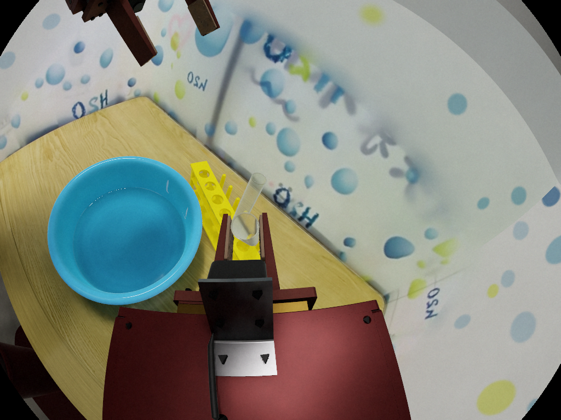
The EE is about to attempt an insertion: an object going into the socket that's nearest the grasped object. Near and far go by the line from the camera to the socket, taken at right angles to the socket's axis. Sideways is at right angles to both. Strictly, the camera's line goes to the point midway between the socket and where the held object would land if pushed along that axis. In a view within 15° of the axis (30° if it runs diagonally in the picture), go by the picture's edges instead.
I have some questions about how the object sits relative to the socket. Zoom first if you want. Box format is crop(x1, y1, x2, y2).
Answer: crop(220, 180, 320, 280)
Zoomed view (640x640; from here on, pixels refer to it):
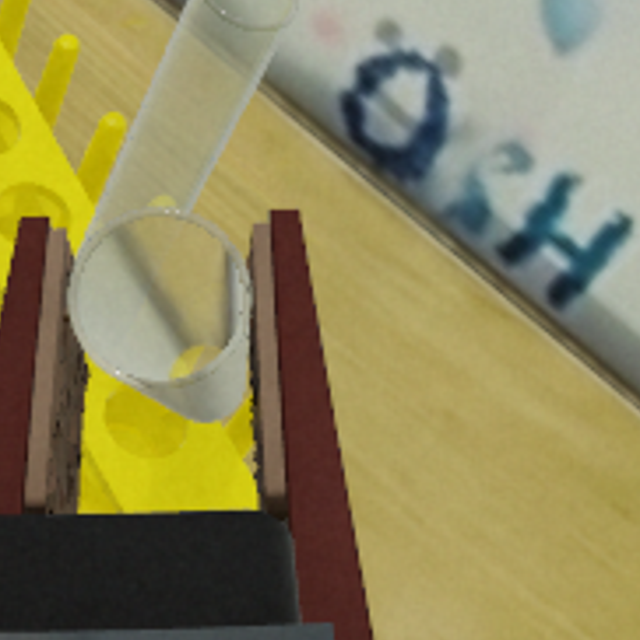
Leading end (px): [205, 384]
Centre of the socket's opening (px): [146, 419]
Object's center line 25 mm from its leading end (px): [202, 379]
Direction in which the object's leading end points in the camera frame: [-0.10, 0.18, 0.98]
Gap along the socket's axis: 0.0096 m
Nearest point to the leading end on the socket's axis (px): [156, 402]
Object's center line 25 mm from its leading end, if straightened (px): [237, 334]
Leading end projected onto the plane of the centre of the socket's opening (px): [194, 401]

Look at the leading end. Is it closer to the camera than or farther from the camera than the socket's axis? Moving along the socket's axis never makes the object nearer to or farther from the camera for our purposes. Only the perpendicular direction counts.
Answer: Farther

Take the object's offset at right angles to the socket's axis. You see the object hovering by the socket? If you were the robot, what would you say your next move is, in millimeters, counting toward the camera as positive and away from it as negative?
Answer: +11.9 mm

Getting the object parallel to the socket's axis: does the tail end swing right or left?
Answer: Right

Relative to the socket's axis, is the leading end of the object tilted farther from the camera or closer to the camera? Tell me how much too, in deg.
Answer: 32° farther
